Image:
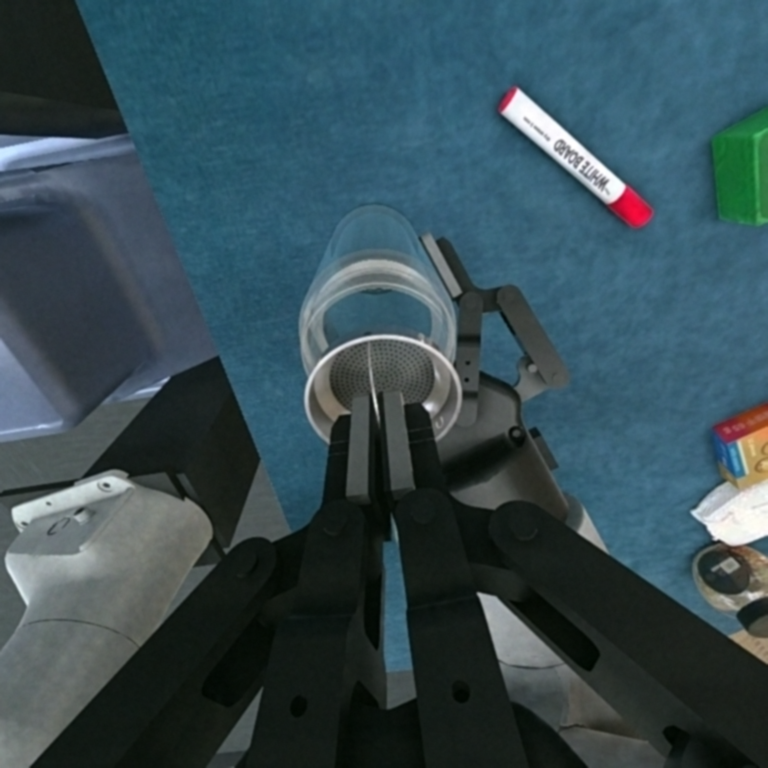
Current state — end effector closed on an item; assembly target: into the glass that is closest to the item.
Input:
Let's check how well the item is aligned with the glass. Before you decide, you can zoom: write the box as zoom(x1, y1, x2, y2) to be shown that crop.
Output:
zoom(260, 240, 540, 520)
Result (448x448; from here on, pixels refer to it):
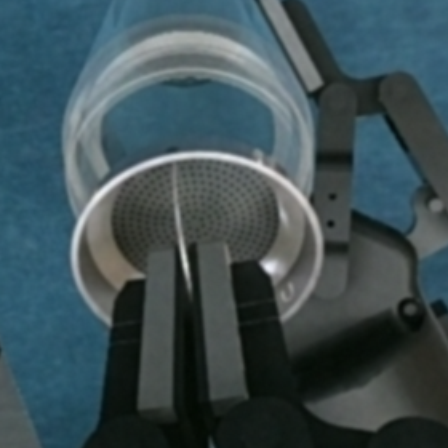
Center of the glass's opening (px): (190, 187)
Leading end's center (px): (195, 223)
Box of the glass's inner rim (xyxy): [78, 78, 300, 275]
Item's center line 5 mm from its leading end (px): (196, 236)
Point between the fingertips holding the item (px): (197, 300)
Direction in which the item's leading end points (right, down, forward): [-0.04, -0.58, 0.82]
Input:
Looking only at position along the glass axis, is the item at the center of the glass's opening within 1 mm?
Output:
No
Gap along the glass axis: 0.0187 m
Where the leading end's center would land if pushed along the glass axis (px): (193, 184)
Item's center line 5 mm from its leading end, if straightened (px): (196, 235)
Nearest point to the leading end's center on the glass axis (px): (191, 225)
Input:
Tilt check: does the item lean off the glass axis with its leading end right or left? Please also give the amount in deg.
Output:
0°
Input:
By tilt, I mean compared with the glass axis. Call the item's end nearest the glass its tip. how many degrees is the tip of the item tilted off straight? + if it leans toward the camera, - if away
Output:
+4°
